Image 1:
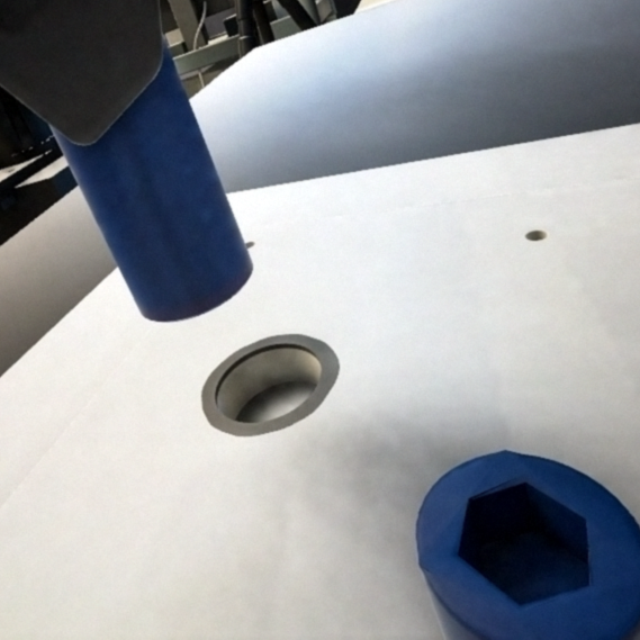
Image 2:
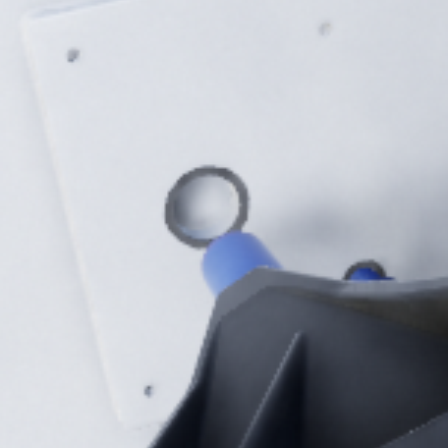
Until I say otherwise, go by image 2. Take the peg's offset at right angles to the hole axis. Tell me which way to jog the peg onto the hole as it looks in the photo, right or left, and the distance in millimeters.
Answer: Left, 1.1 millimeters
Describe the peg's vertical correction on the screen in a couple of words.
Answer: Move it up
